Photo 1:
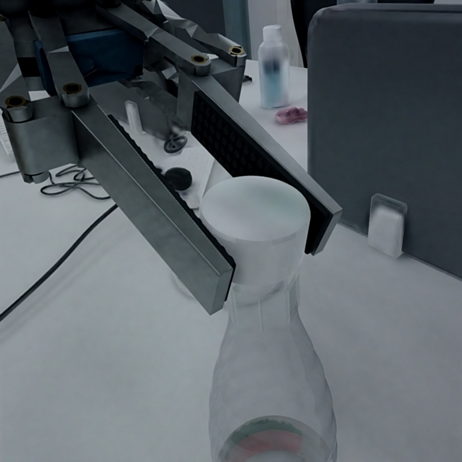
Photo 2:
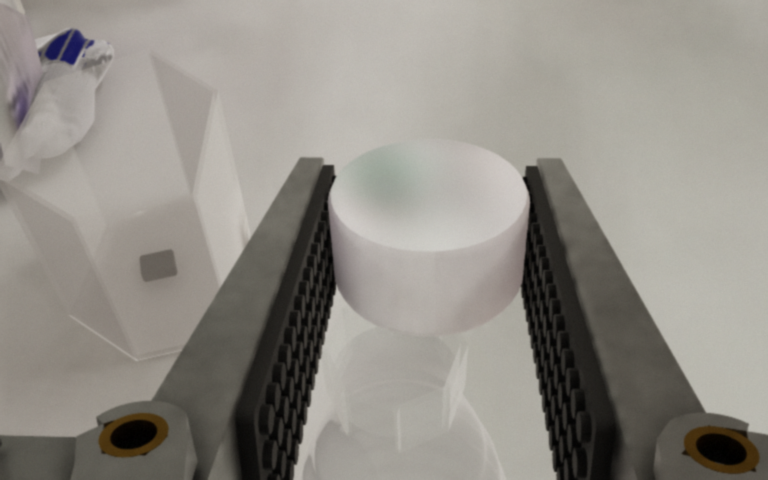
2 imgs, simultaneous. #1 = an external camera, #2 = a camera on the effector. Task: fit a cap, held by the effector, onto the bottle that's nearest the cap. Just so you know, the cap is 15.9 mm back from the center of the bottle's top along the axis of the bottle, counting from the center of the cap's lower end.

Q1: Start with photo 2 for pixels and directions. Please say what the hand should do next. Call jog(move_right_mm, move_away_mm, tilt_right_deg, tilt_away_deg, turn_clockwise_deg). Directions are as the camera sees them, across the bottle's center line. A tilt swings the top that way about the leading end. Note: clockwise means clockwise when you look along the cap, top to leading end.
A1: jog(-6.5, -4.7, 0, -10, 0)
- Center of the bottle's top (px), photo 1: (259, 273)
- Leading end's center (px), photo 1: (251, 250)
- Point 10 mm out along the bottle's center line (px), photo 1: (258, 251)
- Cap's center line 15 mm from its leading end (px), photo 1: (254, 214)
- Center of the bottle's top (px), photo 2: (393, 347)
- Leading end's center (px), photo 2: (428, 275)
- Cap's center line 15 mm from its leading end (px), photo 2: (428, 207)
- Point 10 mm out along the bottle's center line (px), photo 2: (392, 316)
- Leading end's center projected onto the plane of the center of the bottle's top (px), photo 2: (427, 327)
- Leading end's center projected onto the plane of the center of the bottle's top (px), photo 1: (255, 288)
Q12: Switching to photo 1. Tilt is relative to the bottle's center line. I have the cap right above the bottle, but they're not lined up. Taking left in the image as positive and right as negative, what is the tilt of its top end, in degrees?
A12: -7°
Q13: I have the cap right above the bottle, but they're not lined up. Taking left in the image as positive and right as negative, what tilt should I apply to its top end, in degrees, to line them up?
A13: 7°
